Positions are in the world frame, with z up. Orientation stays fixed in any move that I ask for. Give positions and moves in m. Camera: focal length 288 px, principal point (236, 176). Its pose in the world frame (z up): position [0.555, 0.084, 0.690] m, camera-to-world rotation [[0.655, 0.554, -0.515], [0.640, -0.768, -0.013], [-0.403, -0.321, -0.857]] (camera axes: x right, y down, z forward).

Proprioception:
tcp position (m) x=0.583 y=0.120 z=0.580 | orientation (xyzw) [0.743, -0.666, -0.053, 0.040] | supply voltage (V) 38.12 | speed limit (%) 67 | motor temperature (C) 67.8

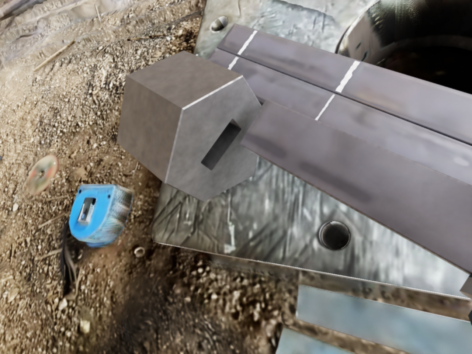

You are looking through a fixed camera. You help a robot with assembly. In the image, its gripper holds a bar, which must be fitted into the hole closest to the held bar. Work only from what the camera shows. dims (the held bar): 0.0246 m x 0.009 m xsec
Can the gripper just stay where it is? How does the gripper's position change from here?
x=0.000 y=0.000 z=0.000
